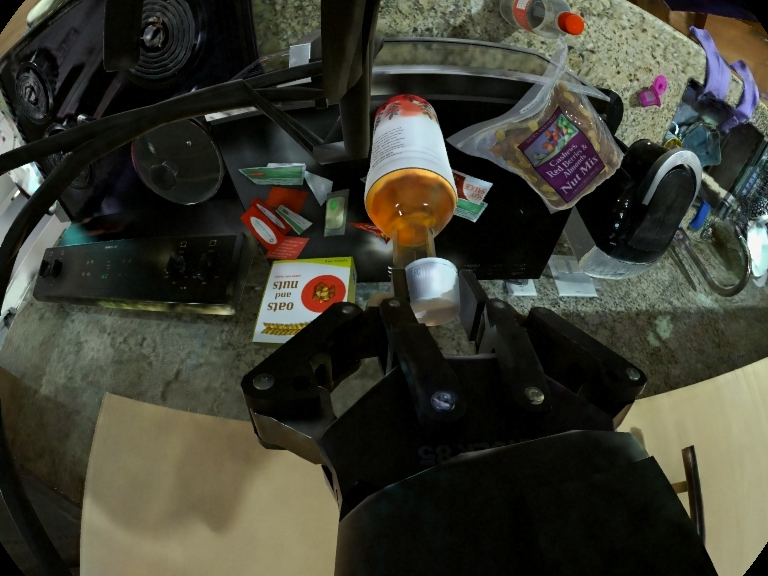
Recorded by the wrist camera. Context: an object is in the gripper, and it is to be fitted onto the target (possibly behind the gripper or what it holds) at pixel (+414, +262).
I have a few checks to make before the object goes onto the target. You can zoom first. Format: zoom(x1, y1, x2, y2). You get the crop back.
zoom(360, 220, 480, 340)
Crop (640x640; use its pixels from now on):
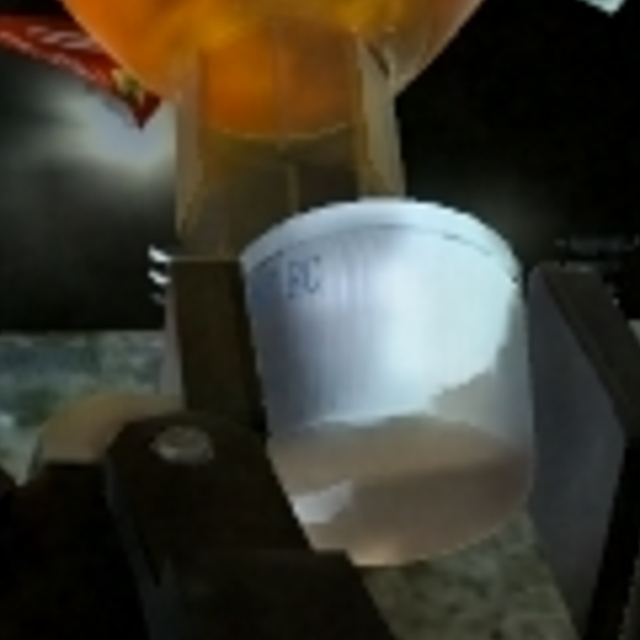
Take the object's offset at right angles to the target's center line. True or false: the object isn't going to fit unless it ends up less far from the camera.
False
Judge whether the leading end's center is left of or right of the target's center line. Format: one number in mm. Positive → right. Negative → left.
+8.0
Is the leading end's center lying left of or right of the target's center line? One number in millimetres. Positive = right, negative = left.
+8.0
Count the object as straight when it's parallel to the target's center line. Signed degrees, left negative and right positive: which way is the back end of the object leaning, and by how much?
-2°
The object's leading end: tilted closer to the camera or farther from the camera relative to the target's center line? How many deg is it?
1° closer
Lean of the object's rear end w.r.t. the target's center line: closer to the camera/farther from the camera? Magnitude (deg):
1° farther
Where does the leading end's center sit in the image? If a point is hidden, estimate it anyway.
(373, 294)
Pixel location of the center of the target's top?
(291, 227)
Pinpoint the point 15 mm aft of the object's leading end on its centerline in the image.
(380, 416)
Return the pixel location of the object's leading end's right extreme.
(521, 285)
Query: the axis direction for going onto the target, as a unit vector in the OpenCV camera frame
[0.00, -0.80, 0.59]
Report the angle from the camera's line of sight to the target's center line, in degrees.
49
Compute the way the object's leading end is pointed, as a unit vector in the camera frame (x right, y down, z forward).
[0.04, -0.82, 0.57]
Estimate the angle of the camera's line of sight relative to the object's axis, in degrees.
53
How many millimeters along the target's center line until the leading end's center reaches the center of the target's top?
13.7 mm
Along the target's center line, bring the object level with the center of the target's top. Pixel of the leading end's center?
(361, 195)
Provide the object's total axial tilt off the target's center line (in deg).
3
